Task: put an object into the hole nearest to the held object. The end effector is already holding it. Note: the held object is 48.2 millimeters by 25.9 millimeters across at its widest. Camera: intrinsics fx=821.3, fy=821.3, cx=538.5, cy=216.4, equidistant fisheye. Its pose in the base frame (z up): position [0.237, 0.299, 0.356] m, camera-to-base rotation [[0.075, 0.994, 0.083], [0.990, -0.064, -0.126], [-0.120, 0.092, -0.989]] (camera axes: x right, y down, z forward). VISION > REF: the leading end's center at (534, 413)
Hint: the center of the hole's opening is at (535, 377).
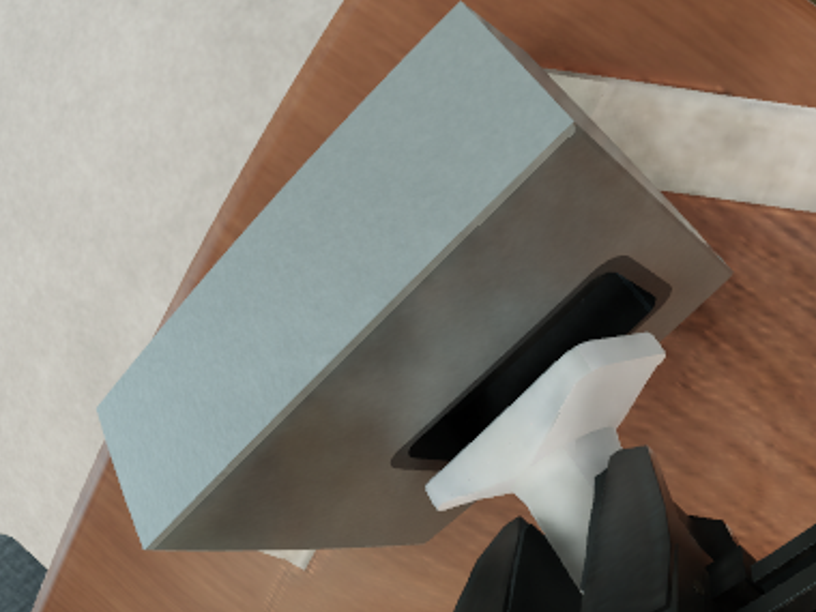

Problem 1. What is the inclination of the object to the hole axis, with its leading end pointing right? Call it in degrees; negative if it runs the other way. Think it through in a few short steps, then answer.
Leading end at (534, 413)
10 mm back along its center line: (563, 459)
If it were straight, that would be at (564, 456)
The difference has a component of 2.7 px left
At about 5.61 px/mm, that's 2.7 / 5.61 = 0.5 mm
Its back end leans asin(0.5 / 10) = 3° that way, so its leading end points right
Final answer: 3
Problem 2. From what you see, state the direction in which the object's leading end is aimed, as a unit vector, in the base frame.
[-0.74, -0.52, -0.44]
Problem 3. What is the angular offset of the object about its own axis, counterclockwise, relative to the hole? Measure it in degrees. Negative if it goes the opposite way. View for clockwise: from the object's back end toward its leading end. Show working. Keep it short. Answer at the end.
Across its leading end, its midline runs from (462, 478) to (620, 333)
Matched to the hole, that would run from (440, 483) to (638, 334)
So it's rolled about 17° counterclockwise
Final answer: 17
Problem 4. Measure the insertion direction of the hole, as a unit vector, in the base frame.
[-0.66, -0.55, -0.51]
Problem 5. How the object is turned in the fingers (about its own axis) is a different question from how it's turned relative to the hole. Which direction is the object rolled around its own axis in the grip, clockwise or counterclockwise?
counterclockwise
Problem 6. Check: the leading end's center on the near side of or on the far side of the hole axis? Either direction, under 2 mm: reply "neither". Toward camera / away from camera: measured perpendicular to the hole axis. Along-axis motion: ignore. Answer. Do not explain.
neither
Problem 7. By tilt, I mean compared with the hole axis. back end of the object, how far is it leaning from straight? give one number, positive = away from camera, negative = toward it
+6°
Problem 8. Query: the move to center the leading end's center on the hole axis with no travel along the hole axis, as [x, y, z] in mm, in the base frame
[-2.1, 3.3, -0.8]
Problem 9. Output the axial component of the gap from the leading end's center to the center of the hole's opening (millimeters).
5.6
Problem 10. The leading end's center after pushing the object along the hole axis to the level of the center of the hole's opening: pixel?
(518, 390)
